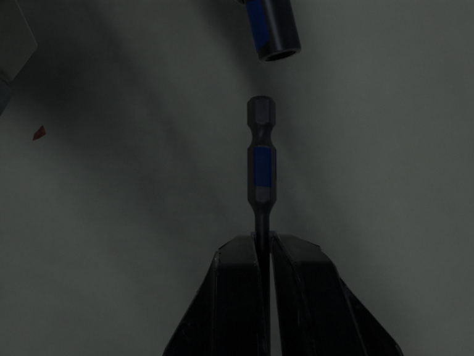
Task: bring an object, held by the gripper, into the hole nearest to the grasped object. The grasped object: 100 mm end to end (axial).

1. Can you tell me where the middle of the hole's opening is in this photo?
(280, 56)

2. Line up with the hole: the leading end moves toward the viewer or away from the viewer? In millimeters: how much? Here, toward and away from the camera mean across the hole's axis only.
6.7 mm toward

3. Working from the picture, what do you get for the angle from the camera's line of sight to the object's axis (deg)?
74

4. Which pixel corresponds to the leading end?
(261, 98)

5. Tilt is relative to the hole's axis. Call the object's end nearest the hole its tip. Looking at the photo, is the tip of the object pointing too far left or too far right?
It's pointing too far right.

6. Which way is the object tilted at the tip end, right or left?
Right

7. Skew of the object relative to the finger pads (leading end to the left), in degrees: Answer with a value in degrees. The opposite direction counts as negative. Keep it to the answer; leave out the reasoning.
-1

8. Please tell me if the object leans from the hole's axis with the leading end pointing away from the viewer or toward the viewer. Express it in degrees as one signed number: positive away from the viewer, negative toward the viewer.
+12

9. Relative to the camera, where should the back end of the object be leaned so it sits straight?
Away from the camera

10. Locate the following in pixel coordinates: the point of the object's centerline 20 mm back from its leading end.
(261, 178)

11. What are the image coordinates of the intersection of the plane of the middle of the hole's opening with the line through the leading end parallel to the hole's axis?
(253, 68)

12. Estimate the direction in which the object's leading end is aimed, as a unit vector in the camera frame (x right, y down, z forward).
[0.00, -0.99, 0.11]

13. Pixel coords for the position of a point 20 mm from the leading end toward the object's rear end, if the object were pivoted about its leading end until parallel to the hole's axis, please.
(280, 176)

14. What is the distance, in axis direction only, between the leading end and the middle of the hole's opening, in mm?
7.6
